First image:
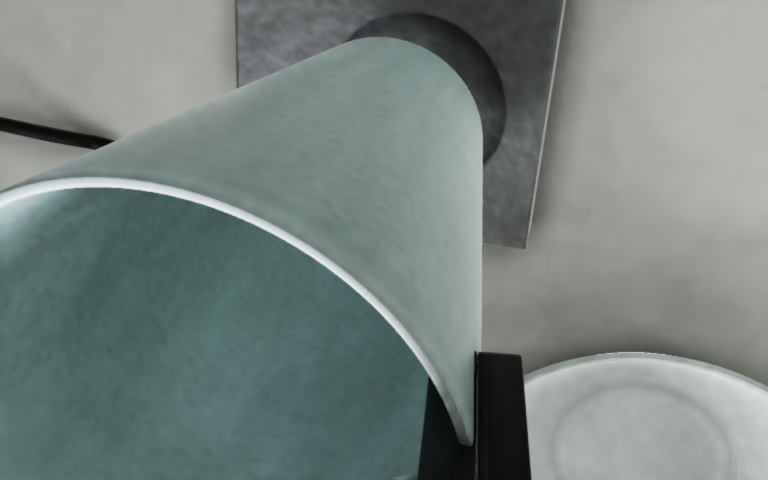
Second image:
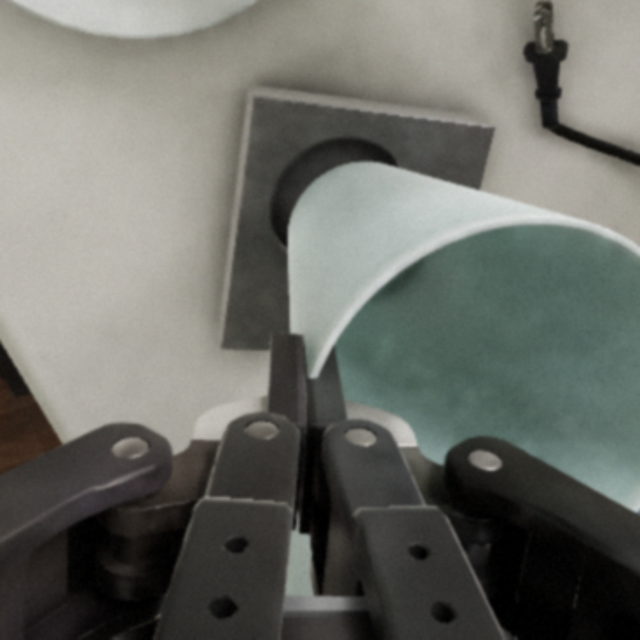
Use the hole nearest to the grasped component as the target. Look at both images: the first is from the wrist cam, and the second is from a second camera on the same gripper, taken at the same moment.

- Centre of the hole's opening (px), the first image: (410,109)
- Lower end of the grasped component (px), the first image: (385,132)
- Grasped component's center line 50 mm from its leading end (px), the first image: (334,210)
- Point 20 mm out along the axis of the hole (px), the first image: (394,127)
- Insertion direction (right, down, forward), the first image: [0.26, -0.40, 0.88]
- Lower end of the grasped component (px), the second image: (360,232)
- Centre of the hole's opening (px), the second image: (342,207)
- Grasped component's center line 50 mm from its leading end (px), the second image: (398,281)
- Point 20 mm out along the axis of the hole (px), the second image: (353,225)
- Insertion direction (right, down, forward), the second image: [-0.23, -0.36, 0.90]
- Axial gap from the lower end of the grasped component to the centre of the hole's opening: 26.7 mm
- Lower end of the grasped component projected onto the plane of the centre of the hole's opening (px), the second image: (344,208)
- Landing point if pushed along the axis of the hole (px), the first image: (407,108)

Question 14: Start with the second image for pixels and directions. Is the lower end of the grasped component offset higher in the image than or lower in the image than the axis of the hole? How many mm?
Lower, 0.3 mm

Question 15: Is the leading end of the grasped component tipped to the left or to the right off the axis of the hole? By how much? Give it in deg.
Right, 1°

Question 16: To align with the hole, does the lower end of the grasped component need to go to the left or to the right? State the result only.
Left

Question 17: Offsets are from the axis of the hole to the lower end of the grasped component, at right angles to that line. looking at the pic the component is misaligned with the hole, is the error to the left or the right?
to the right

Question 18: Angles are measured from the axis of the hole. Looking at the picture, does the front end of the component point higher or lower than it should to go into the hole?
lower

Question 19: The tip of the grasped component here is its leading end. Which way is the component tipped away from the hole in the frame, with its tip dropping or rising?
dropping
